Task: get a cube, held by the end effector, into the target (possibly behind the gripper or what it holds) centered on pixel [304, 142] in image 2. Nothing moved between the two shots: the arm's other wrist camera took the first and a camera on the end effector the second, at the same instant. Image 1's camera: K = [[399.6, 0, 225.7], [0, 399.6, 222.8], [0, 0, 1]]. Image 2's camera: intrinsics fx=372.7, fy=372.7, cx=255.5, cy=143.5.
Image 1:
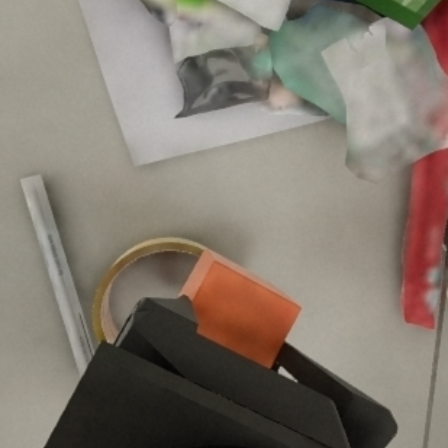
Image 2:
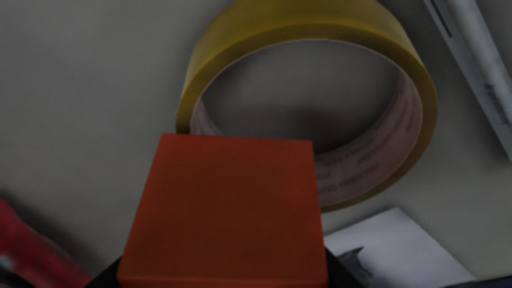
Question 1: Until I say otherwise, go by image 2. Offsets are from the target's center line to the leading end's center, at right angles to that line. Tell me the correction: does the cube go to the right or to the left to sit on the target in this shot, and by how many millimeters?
To the right, 24.8 millimeters

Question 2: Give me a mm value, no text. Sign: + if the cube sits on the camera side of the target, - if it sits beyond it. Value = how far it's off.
-16.4

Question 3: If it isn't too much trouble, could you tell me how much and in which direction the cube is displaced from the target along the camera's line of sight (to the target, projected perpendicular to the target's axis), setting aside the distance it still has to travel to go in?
16.4 mm away from the camera

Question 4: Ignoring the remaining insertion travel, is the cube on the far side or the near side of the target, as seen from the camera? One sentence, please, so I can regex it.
It is on the far side.
